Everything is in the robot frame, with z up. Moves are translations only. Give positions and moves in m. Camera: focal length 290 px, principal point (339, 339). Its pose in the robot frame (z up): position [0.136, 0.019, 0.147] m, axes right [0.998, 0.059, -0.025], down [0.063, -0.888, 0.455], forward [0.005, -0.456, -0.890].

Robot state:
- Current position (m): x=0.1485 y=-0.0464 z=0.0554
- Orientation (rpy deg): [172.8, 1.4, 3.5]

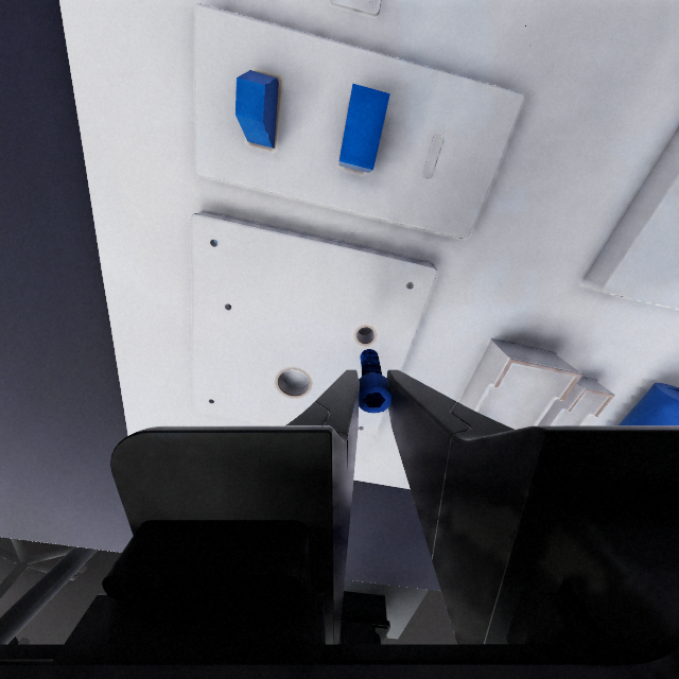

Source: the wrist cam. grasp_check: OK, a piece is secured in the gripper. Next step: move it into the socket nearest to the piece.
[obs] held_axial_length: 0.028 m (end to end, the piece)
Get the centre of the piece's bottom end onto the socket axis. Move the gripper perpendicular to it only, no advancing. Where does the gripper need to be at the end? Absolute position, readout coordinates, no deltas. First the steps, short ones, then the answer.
Now at x=0.1485 y=-0.0464 z=0.0554
Move by x=0.0000 y=-0.0018 z=0.0000
x: 0.1485 + 0.0000 = 0.1485
y: -0.0464 - 0.0018 = -0.0482
z: 0.0554 + 0.0000 = 0.0554
Final answer: x=0.1485 y=-0.0482 z=0.0554
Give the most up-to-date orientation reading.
[172.8, 1.4, 3.5]
